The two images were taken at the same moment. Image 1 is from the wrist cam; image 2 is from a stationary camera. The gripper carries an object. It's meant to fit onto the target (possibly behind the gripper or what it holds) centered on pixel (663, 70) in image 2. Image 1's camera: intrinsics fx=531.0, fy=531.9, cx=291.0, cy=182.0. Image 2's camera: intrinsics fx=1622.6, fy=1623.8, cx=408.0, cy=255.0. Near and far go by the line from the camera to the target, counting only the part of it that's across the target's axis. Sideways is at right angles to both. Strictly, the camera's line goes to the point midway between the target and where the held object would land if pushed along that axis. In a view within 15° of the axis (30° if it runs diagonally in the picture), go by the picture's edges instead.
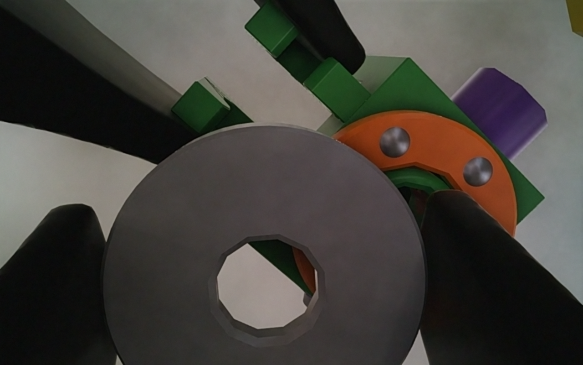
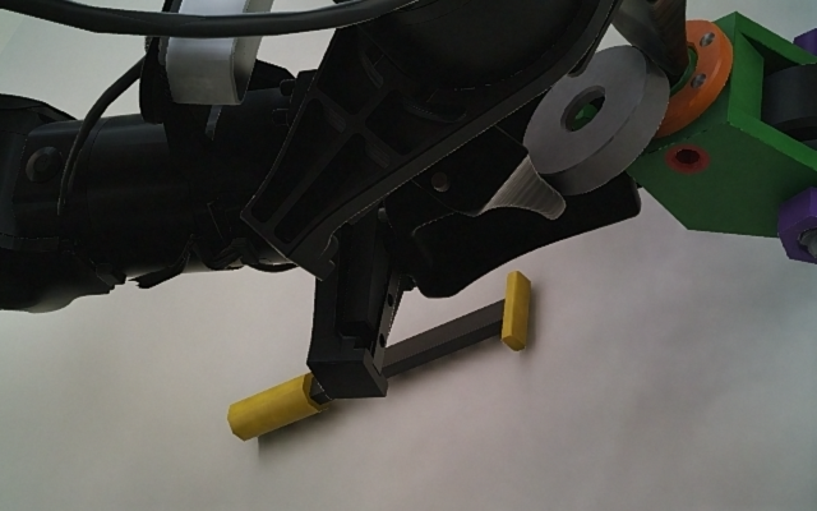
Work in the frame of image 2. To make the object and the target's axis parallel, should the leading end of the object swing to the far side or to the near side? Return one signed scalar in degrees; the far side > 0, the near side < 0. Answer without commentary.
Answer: 4.1
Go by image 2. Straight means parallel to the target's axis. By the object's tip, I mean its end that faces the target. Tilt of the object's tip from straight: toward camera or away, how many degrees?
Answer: Toward, 4.1°
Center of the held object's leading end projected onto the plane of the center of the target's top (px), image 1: (265, 257)
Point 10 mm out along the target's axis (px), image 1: (427, 251)
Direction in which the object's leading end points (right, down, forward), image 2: [0.69, 0.56, 0.47]
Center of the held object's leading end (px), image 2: (605, 130)
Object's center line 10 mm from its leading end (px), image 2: (583, 109)
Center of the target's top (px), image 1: (408, 230)
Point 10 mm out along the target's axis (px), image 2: (643, 50)
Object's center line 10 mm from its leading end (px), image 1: (267, 290)
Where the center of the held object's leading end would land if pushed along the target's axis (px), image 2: (614, 139)
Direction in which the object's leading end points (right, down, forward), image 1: [-0.07, -0.16, 0.98]
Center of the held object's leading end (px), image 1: (265, 267)
